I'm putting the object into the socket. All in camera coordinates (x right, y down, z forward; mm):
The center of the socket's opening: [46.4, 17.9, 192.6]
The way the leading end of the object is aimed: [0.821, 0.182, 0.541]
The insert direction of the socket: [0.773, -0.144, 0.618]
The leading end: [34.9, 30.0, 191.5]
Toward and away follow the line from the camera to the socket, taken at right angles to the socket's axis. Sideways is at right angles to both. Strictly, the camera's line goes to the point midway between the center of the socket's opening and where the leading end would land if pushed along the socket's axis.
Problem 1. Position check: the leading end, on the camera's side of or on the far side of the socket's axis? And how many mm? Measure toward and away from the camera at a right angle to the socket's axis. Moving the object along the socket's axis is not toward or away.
far side, 9.6 mm
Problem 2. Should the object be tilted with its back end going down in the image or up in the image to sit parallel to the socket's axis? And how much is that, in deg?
down, 19°
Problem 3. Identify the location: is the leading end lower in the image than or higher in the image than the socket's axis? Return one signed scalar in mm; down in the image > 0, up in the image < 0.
7.8
